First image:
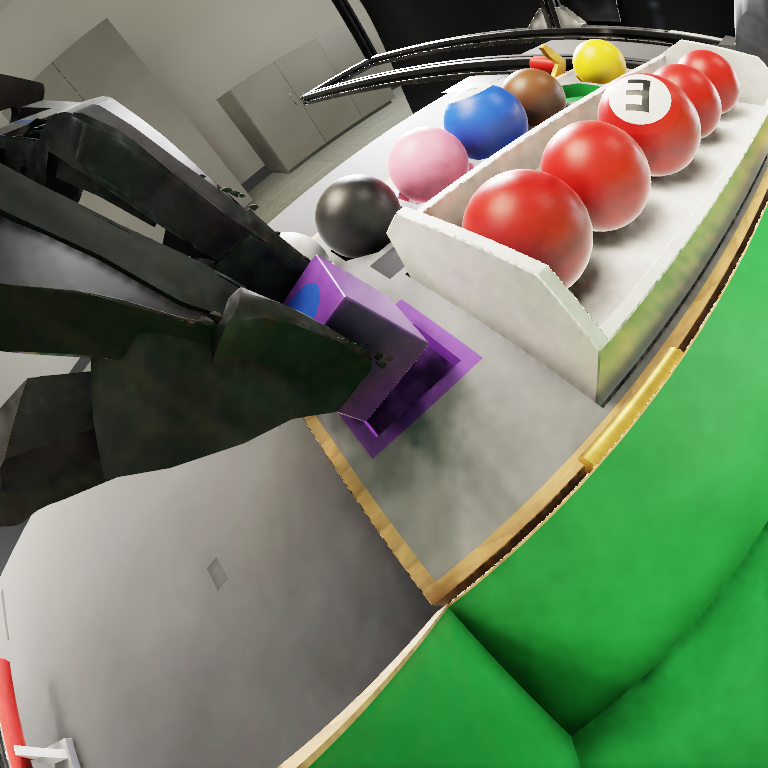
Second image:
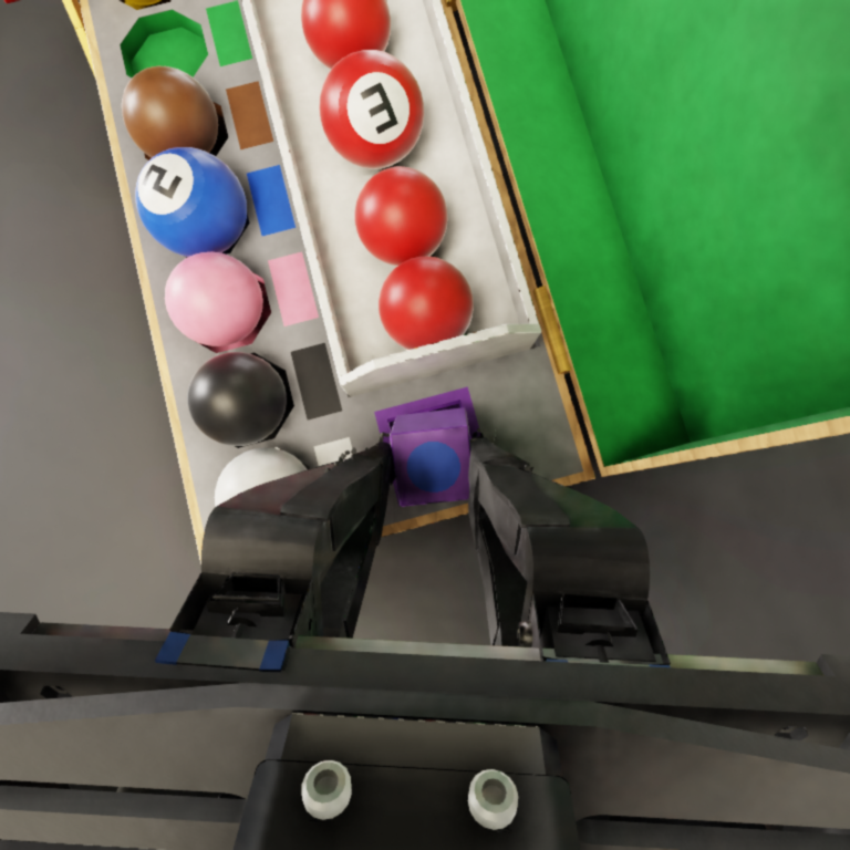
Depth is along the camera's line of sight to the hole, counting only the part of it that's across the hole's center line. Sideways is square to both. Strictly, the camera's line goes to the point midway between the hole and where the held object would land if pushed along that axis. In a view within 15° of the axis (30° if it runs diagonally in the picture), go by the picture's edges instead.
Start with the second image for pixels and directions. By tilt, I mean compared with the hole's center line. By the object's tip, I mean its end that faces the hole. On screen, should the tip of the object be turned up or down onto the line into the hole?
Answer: down

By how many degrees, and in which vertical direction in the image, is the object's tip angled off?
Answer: 22° up

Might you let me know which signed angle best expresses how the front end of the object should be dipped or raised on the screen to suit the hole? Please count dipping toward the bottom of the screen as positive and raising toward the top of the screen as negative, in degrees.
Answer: +22°

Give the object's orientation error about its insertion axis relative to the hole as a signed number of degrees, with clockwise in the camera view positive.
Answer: 7°

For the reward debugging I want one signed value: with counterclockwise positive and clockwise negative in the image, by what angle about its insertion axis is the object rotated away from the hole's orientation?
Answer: -7°

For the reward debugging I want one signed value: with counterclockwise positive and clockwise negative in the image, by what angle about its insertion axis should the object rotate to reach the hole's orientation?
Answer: 7°
